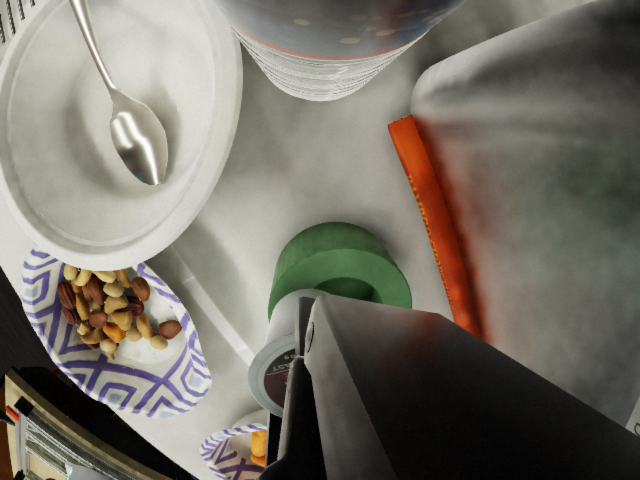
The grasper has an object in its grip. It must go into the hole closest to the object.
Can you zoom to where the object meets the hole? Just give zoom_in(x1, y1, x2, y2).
zoom_in(190, 200, 420, 430)
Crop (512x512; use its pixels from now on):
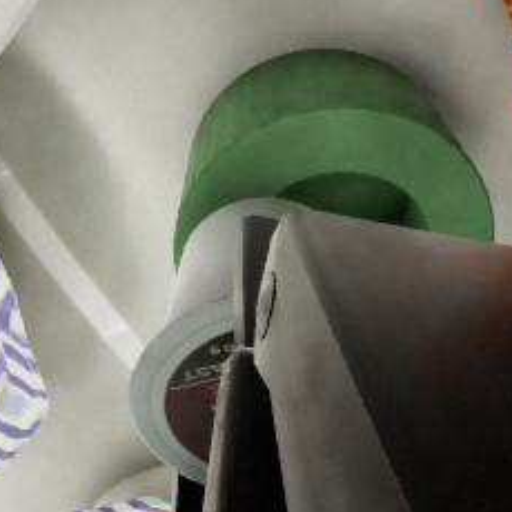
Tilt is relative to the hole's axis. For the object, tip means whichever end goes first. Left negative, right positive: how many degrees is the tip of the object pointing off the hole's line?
-2°
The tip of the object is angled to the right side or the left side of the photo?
It is angled to the left side.
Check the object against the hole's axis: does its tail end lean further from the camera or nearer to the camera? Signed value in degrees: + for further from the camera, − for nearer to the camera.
1
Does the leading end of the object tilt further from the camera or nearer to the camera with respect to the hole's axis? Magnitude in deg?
1 degree nearer
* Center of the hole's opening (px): (337, 258)
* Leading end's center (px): (263, 266)
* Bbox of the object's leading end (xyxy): [181, 195, 343, 328]
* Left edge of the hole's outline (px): (240, 269)
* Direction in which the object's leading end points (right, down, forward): [-0.09, -0.33, 0.94]
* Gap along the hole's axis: 0.8 mm
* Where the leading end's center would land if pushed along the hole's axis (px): (262, 264)
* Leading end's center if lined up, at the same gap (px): (338, 260)
